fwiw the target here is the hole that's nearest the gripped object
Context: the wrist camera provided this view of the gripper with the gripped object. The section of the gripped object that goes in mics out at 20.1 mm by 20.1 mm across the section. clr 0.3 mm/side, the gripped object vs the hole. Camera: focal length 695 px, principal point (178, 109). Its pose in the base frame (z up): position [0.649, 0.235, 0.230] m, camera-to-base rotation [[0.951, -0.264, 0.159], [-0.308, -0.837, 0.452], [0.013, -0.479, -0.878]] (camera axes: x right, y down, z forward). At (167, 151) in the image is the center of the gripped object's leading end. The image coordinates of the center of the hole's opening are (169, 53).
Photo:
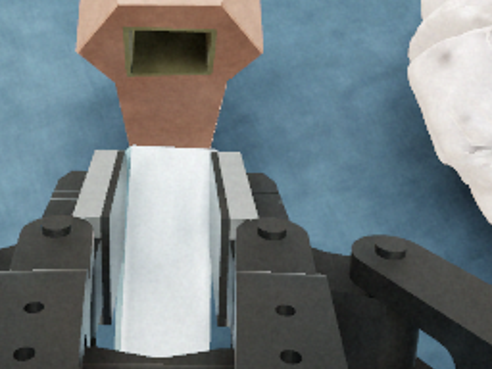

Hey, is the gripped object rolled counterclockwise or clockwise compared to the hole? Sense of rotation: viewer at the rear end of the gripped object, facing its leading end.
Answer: Clockwise

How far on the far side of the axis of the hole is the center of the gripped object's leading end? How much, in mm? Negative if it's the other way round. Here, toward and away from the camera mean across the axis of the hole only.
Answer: -0.2

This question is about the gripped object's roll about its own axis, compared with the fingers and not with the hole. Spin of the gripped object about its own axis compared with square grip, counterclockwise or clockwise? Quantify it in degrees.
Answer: Clockwise, 11 degrees

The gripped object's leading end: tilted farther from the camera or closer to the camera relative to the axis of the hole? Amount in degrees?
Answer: Closer, 11 degrees

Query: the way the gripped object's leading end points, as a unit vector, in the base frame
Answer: [0.31, 0.93, 0.18]

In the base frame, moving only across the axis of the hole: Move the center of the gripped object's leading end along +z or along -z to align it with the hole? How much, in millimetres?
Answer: -z, 0.2 mm

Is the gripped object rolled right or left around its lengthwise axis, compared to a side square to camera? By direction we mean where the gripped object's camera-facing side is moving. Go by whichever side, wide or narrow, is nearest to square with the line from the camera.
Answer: Right

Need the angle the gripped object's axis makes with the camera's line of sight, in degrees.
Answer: 75 degrees

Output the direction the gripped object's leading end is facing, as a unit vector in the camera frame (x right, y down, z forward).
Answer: [0.00, -0.95, 0.31]

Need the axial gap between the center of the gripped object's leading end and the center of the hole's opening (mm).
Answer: 27.9 mm

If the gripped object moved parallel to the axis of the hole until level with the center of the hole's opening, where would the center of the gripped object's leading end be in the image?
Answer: (168, 53)

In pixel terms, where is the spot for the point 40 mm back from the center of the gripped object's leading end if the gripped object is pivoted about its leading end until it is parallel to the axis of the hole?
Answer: (166, 323)
